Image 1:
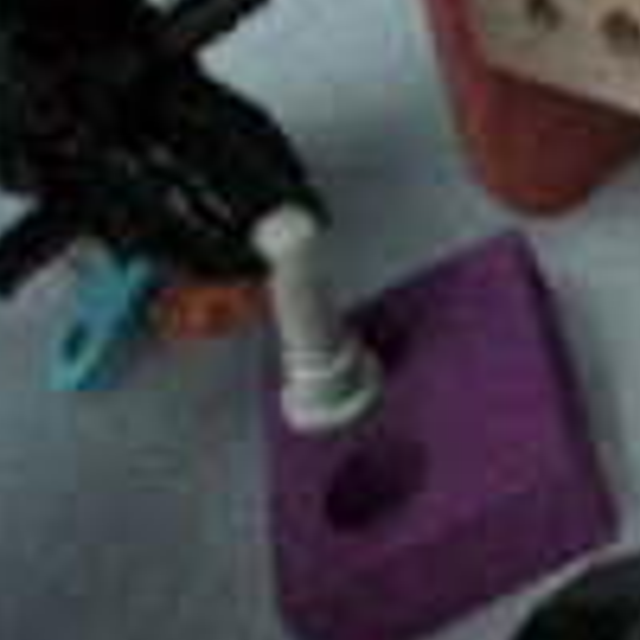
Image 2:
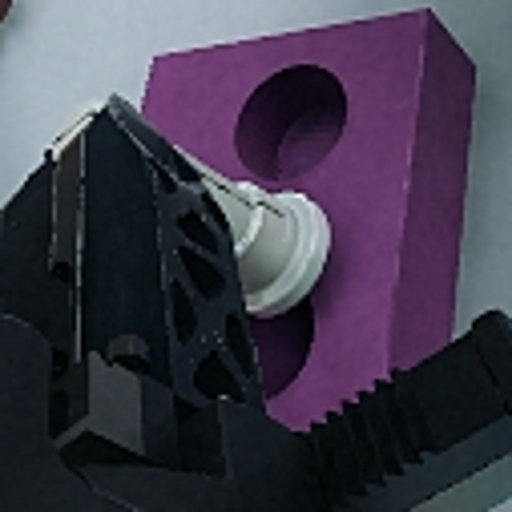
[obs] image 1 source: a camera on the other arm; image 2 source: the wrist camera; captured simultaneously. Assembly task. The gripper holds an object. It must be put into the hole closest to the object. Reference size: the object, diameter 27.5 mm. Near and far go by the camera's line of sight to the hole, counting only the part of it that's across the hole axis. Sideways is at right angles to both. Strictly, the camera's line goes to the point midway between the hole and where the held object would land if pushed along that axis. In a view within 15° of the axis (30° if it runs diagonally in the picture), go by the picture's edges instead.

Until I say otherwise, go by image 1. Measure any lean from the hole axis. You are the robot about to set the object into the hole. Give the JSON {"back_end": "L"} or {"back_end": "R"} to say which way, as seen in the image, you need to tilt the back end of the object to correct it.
{"back_end": "L"}

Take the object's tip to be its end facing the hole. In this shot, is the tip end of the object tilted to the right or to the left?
It's tilted to the left.

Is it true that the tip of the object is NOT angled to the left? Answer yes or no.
no

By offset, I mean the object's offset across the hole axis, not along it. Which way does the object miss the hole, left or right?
left

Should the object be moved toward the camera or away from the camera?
away from the camera

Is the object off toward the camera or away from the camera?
toward the camera
